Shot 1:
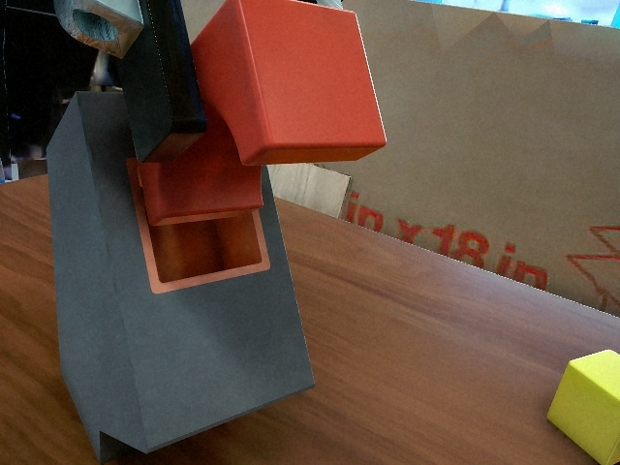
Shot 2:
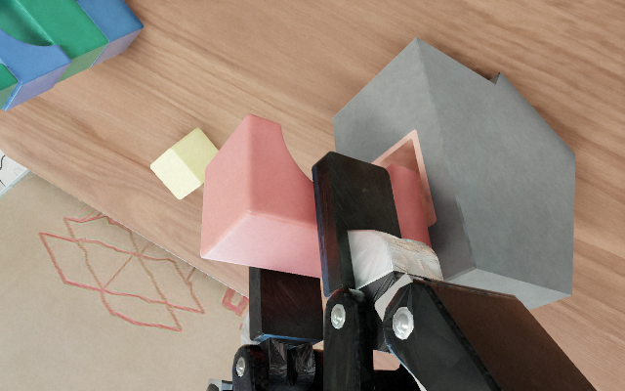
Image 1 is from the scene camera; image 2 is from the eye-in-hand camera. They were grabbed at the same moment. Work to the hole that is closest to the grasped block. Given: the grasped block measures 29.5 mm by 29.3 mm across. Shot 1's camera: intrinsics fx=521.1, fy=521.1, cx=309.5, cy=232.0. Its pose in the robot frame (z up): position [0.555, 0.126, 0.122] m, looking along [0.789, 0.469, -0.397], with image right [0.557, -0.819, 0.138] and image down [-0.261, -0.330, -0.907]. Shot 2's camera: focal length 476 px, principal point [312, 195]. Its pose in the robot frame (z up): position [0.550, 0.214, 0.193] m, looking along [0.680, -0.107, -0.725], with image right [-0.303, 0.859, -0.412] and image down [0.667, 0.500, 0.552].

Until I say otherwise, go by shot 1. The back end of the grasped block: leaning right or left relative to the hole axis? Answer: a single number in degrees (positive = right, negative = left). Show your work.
Leading end at [190, 170]
50 mm back along its center line: [289, 94]
If it were straight, that would be at [286, 99]
The difference has a component of 3.5 px right
At about 4.43 px/mm, that's 3.5 / 4.43 = 0.8 mm
Its back end leans asin(0.8 / 50) = 1° that way, so its leading end points left
=> 1
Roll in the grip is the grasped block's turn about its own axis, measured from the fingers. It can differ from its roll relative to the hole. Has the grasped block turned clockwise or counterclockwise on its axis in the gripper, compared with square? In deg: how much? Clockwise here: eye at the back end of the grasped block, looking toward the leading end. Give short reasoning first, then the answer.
Across its leading end, its midline runs from [180, 119] to [200, 221]
Square in the fingers, that would run from [178, 119] to [202, 221]
So it's rolled about 1° clockwise
=> 1° clockwise
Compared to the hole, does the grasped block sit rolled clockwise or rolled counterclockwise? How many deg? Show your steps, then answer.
Across its leading end, its midline runs from [180, 119] to [200, 221]
Matched to the hole, that would run from [179, 119] to [201, 221]
So it's rolled about 1° clockwise
=> 1° clockwise
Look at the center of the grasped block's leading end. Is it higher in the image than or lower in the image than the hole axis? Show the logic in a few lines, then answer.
Leading end at [190, 170], hole at [202, 217]
Gap along the axis ≈ 1.4 mm
Pushed straight in, it lands at [188, 171]
Its miss has a component of 42.8 px up in the image
Scale that way ≈ 3.44 px/mm
Offset = 42.8 / 3.44 = 12.4 mm
=> higher
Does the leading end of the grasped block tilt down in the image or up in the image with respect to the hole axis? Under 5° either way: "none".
none
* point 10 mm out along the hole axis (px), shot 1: [218, 209]
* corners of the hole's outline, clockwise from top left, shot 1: [135, 165], [240, 159], [262, 263], [159, 283]
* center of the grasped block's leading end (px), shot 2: [393, 230]
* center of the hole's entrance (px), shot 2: [387, 198]
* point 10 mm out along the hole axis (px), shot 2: [365, 190]
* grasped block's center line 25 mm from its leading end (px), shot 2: [330, 214]
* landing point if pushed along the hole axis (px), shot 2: [396, 230]
